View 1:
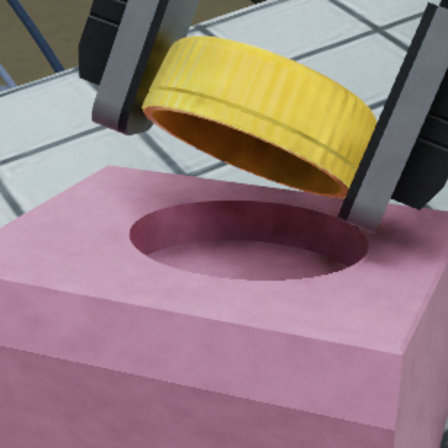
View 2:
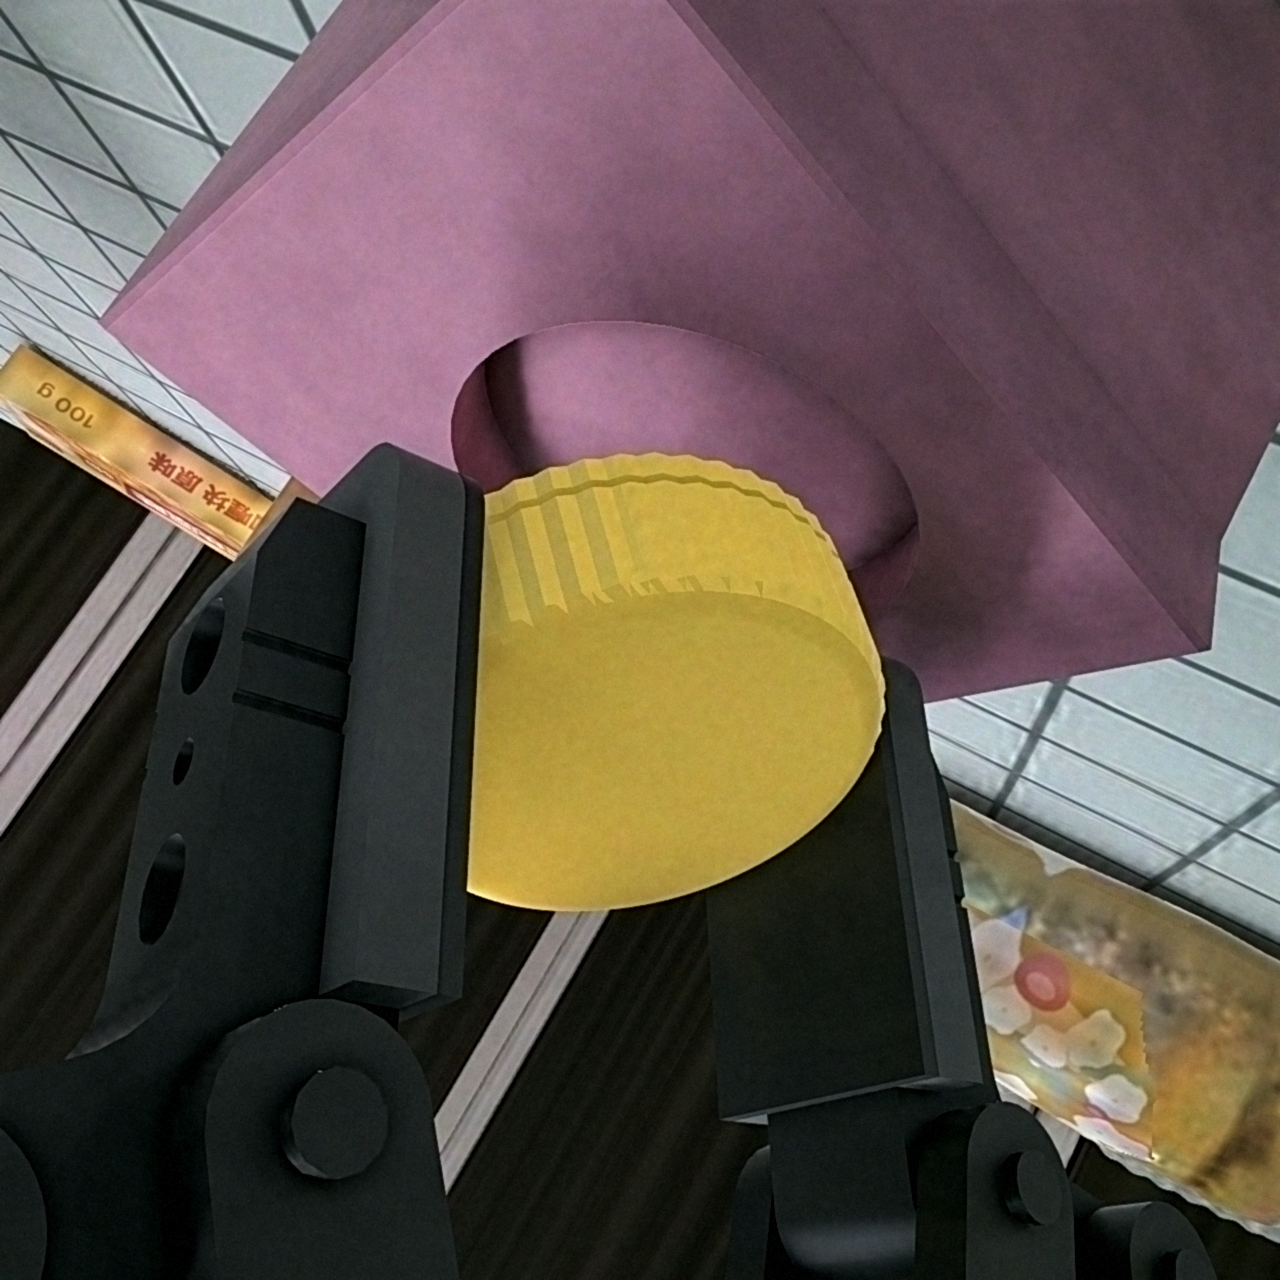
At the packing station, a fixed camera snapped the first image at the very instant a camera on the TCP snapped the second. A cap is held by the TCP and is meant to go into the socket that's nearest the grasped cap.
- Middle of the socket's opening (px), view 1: (247, 236)
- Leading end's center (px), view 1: (245, 153)
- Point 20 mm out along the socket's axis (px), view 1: (253, 127)
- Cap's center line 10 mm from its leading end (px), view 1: (267, 101)
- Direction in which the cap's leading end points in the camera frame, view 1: [-0.39, 0.92, -0.07]
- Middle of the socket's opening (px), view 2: (677, 506)
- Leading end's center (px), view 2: (609, 645)
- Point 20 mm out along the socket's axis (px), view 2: (606, 695)
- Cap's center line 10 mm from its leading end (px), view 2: (634, 738)
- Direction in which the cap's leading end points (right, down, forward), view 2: [-0.21, -0.71, 0.67]
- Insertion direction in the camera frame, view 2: [0.30, -0.81, 0.51]
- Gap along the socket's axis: 15.5 mm
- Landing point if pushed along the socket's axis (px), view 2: (664, 502)
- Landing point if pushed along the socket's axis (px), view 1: (241, 236)
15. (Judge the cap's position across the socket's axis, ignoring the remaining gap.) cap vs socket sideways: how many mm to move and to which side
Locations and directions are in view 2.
1.2 mm, right
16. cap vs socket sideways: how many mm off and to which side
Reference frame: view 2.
1.2 mm, left
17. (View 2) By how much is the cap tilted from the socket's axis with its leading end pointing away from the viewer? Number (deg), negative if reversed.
19
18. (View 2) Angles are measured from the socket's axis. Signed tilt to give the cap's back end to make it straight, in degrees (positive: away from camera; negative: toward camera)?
+19°
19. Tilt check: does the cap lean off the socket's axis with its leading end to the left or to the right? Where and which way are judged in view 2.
Left
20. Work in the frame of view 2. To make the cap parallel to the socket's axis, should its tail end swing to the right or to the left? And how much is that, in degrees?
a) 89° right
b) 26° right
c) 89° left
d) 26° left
d
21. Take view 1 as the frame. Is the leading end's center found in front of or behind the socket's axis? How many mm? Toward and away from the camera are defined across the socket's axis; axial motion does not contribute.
0.5 mm in front
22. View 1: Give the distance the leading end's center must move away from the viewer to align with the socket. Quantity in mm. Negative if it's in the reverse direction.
0.5
